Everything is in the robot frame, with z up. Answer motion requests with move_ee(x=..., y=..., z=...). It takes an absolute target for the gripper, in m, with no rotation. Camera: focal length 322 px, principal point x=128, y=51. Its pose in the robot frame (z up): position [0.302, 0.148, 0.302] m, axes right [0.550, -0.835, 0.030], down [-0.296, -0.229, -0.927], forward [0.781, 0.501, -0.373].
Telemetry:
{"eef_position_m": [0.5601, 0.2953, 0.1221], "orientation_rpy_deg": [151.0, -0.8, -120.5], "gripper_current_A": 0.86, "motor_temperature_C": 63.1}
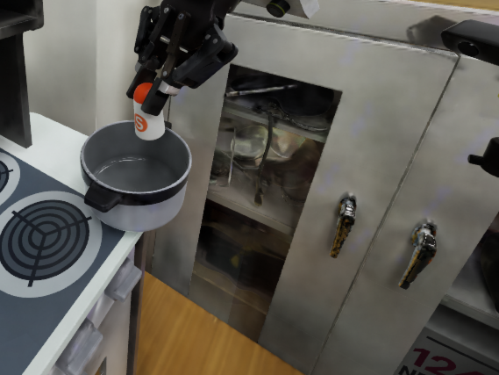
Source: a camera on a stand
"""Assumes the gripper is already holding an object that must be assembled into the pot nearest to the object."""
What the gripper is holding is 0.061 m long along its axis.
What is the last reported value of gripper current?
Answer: 0.86 A
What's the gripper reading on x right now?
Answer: 0.5601 m
